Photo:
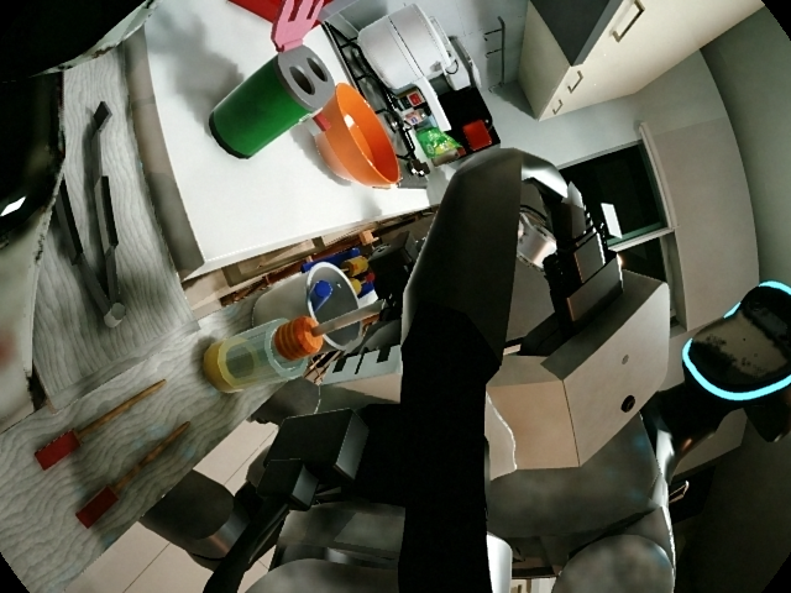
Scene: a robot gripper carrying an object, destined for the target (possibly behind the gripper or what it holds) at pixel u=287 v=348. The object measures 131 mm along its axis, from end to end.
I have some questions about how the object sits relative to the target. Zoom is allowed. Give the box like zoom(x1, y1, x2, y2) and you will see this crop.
zoom(160, 220, 410, 470)
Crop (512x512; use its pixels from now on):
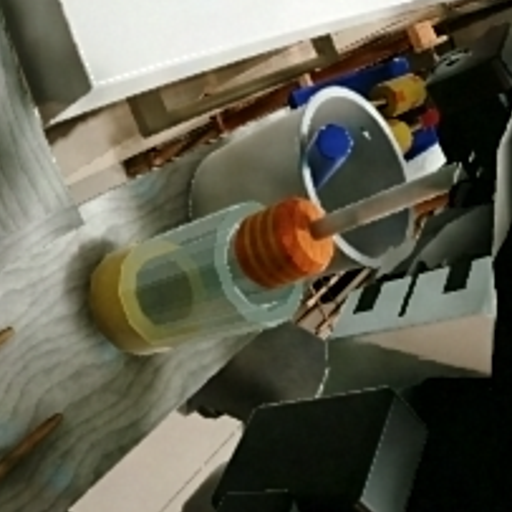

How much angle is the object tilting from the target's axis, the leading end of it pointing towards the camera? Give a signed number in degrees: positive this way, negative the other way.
7

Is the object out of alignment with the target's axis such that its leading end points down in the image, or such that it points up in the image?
down

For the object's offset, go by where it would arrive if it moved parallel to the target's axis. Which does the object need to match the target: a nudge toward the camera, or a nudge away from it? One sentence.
It needs a nudge away from the camera.

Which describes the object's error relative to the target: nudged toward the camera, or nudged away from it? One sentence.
It's nudged toward the camera.

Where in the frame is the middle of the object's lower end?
(255, 254)

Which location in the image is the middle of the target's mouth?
(261, 263)

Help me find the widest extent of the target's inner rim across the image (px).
94 px

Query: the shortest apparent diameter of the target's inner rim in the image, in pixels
63 px

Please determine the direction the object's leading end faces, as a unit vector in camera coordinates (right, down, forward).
[-0.89, 0.36, 0.28]

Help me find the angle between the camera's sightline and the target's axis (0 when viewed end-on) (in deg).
46°

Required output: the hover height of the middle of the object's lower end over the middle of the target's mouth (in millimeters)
11.9 mm

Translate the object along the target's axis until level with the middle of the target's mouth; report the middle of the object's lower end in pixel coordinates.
(232, 261)
